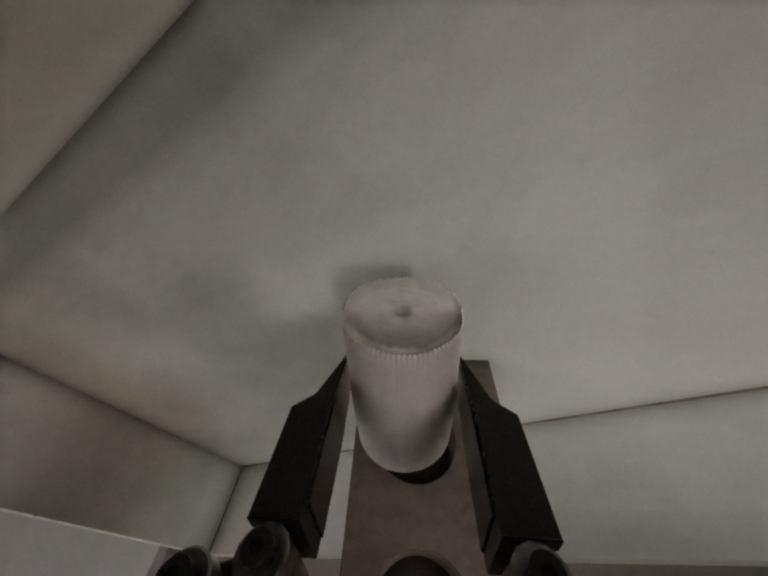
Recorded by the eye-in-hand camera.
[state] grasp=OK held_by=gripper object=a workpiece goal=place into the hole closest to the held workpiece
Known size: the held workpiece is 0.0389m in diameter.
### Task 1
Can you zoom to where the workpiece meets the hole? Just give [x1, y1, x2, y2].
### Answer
[190, 216, 550, 576]
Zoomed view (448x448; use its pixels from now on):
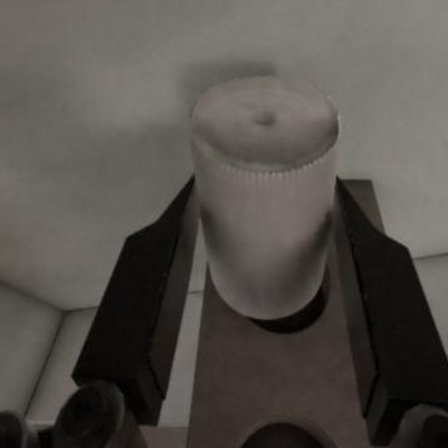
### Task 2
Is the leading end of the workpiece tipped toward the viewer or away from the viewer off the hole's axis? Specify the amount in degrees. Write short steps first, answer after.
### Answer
Leading end at [265, 260]
50 mm back along its center line: [263, 153]
If it were straight, that would be at [266, 171]
The difference has a component of 18.2 px away from the viewer
At about 3.22 px/mm, that's 18.2 / 3.22 = 5.7 mm
Its rear end leans asin(5.7 / 50) = 7° that way, so its leading end points toward the viewer
Answer: Toward, 7°
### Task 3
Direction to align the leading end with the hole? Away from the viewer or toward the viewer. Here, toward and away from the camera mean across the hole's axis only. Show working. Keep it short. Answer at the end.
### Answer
Leading end at [265, 260], hole at [280, 275]
Gap along the axis ≈ 25.8 mm
Pushed straight in, it lands at [265, 290]
Its miss has a component of 16.2 px toward the viewer
Scale that way ≈ 2.72 px/mm
Offset = 16.2 / 2.72 = 6.0 mm
Answer: Away
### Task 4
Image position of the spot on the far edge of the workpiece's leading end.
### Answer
[269, 212]
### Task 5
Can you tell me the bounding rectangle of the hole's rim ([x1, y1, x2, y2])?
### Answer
[231, 227, 330, 333]
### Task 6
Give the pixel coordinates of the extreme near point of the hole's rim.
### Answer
[278, 333]
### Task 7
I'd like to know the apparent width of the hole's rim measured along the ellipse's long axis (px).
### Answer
107 px
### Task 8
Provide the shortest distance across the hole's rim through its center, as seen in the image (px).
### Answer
97 px
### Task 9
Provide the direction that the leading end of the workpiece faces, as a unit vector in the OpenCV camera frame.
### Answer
[0.05, 0.82, 0.57]
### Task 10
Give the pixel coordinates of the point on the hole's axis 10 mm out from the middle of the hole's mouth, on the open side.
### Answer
[281, 264]
